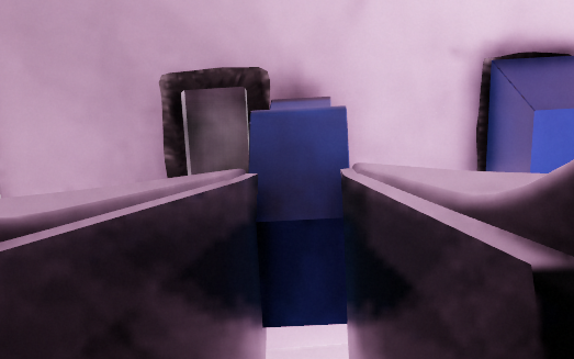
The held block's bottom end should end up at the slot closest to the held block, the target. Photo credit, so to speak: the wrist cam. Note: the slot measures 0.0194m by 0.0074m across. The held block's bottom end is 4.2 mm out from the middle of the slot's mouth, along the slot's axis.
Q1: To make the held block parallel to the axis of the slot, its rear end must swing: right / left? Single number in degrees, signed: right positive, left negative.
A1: 5
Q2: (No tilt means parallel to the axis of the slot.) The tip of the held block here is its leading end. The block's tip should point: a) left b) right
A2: a
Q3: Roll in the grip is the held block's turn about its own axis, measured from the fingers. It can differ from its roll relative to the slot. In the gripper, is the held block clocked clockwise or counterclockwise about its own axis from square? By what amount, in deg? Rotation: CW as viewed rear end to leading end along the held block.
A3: counterclockwise, 1 degree
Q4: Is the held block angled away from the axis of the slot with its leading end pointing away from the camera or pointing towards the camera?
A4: away
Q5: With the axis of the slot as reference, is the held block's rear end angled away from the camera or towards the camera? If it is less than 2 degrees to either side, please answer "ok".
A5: towards
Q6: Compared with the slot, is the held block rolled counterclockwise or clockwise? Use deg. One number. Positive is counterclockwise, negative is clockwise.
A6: 1
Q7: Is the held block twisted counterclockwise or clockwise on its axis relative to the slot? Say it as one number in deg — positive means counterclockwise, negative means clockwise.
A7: 1
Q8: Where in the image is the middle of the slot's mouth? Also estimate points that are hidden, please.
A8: (219, 167)
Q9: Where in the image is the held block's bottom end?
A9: (305, 179)
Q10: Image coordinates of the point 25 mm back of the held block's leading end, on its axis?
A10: (303, 266)
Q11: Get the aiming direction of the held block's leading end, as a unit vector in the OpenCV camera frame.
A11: [0.02, -0.26, 0.96]
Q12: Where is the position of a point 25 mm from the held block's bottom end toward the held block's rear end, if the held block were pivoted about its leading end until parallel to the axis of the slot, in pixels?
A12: (332, 299)
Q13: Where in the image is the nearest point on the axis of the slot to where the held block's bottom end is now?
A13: (219, 183)
